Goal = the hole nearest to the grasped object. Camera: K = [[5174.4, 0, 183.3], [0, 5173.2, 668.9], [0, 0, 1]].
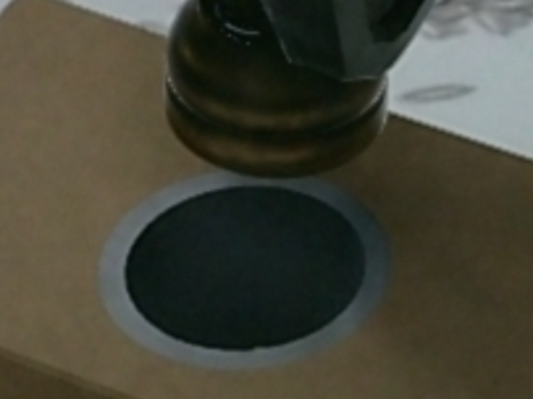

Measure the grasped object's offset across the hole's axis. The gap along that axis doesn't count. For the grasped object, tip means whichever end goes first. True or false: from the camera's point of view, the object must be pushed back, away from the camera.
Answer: False

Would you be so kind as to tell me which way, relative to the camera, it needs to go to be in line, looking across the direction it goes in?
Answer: Toward the camera

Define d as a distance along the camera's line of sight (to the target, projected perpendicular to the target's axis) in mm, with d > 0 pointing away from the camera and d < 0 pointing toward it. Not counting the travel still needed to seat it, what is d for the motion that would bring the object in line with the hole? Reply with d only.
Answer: -7.5

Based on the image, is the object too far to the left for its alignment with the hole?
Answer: No

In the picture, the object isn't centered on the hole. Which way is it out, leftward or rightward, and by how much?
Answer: Rightward, 3.1 mm

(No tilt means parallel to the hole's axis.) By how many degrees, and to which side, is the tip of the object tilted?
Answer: 5° to the left

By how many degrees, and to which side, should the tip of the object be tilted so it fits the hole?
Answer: 5° to the right
